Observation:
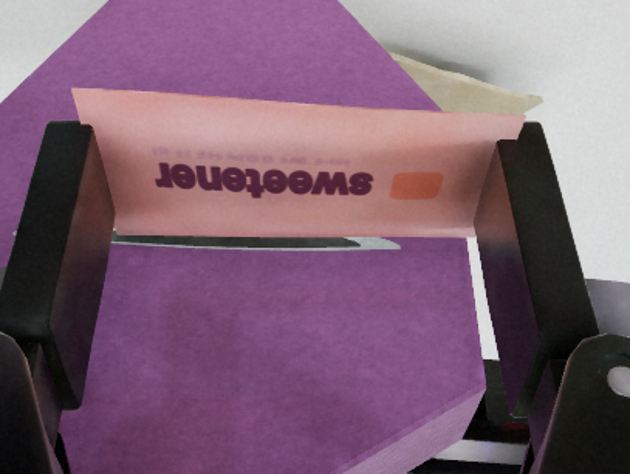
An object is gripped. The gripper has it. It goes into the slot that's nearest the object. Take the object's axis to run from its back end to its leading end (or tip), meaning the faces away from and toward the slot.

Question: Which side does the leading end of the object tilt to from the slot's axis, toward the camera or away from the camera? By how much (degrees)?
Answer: 5° toward

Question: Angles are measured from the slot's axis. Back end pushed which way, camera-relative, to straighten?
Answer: Toward the camera.

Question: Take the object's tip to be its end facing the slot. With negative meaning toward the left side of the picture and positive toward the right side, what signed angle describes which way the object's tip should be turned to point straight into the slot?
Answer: +2°

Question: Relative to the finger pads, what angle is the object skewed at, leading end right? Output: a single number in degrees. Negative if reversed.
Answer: 0

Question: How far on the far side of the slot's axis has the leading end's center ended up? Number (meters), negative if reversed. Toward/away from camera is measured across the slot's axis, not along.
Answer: -0.0172
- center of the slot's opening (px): [204, 239]
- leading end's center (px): [294, 238]
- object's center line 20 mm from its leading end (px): [294, 163]
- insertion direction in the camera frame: [0.03, 0.58, 0.82]
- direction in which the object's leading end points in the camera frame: [0.01, 0.64, 0.77]
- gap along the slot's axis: 0.0260 m
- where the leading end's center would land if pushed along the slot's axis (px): [295, 305]
